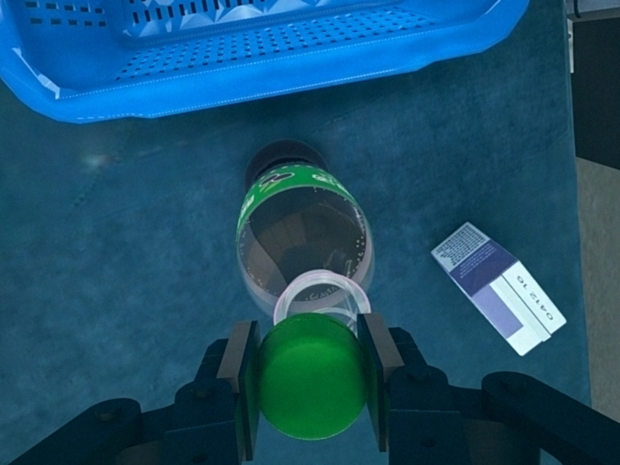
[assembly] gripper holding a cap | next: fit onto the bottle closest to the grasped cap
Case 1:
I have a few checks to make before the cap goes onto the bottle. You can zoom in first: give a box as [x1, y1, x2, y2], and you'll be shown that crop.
[200, 215, 450, 465]
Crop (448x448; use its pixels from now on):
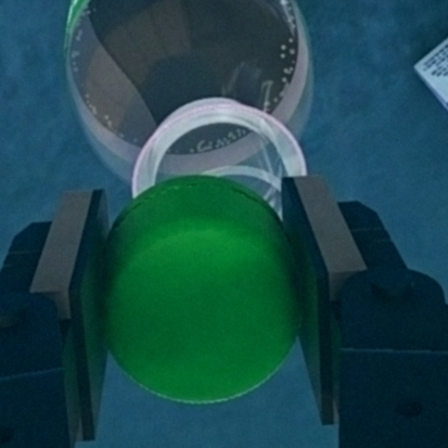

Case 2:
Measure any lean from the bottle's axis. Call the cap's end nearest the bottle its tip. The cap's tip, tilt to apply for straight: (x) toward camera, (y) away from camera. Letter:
x

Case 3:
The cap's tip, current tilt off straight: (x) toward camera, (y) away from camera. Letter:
y

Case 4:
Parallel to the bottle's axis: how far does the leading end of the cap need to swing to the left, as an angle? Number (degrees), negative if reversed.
2.6

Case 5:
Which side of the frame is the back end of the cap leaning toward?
Left

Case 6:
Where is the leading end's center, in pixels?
[197, 263]

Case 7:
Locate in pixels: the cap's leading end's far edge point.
[215, 346]

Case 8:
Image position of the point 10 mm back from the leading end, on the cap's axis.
[199, 293]

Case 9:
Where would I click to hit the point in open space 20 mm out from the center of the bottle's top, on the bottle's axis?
[249, 299]

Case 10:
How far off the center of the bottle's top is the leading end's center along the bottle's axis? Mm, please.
9.0 mm

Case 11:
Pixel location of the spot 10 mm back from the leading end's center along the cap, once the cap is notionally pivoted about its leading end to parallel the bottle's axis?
[204, 299]

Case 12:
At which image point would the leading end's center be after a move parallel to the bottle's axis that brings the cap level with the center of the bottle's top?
[192, 234]

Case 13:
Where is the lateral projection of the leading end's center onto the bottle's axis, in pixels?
[239, 259]

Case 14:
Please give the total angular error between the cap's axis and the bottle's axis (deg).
7.0°
